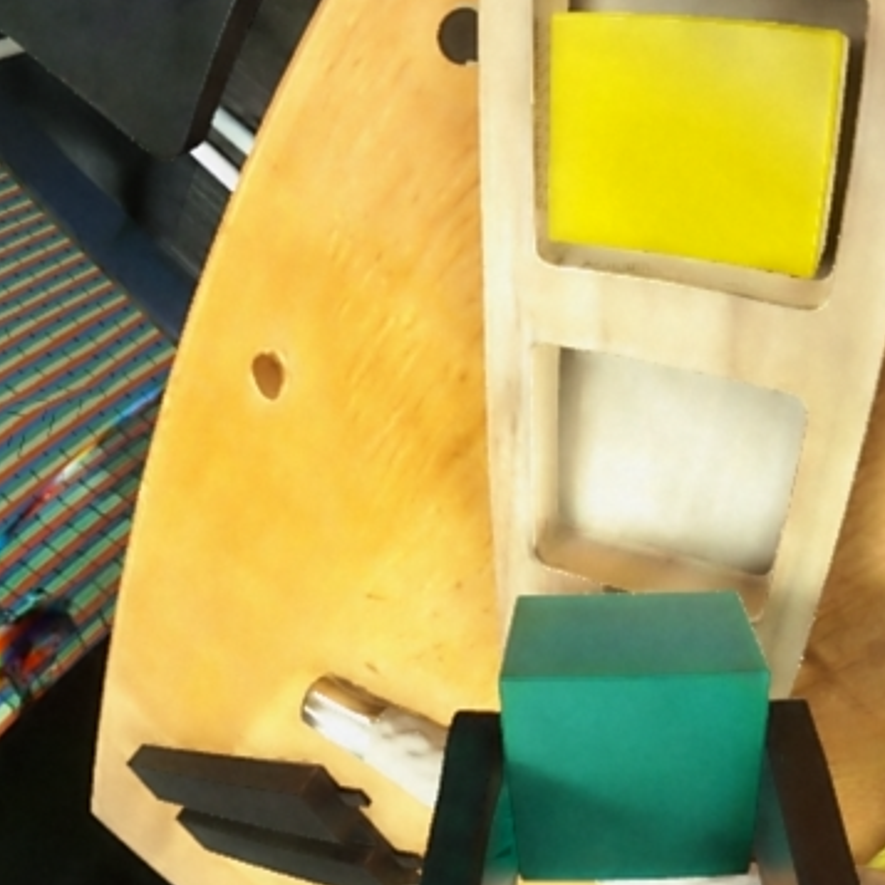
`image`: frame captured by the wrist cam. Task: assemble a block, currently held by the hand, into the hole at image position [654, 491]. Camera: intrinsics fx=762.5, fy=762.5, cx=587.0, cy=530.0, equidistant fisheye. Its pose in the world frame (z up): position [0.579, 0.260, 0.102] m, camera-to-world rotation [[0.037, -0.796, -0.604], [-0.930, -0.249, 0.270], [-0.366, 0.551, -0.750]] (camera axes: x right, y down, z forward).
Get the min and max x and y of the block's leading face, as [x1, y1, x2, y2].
[515, 587, 739, 781]
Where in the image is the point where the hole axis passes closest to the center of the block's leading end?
[622, 546]
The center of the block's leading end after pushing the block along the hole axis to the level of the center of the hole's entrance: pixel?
[656, 633]
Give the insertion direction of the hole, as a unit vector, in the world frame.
[0.00, 0.00, -1.00]
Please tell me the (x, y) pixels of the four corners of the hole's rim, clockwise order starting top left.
[533, 339], [812, 397], [759, 627], [533, 563]
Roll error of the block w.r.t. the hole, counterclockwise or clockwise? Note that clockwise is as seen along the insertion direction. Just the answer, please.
counterclockwise
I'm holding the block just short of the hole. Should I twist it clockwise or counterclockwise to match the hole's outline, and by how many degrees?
Clockwise, 7 degrees.
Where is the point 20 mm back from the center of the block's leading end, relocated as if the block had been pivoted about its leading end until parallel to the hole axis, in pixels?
[579, 794]
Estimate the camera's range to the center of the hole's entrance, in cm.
10.9 cm
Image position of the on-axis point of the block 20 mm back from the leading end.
[634, 773]
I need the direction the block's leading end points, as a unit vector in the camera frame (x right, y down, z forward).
[0.01, -0.34, 0.94]
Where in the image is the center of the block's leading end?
[628, 692]
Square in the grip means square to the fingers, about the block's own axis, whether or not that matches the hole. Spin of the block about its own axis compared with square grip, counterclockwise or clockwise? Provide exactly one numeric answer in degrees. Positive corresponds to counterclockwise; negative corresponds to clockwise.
-1
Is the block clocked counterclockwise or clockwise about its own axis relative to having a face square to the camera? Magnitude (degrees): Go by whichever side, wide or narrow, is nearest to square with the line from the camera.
clockwise, 3 deg
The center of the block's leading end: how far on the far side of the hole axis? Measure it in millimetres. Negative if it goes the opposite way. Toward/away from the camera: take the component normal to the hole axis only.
+26
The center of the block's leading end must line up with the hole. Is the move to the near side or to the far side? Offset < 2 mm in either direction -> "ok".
near side
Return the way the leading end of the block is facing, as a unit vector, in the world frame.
[-0.30, 0.33, -0.89]
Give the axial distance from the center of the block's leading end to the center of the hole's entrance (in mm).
14 mm
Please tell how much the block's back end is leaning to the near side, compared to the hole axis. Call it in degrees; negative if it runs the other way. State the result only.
+23
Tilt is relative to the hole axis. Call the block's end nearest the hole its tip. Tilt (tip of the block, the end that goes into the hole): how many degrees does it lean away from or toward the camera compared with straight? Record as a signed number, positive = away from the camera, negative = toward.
23°
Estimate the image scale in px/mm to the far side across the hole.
5.7
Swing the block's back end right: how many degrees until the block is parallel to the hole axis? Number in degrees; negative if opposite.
-14
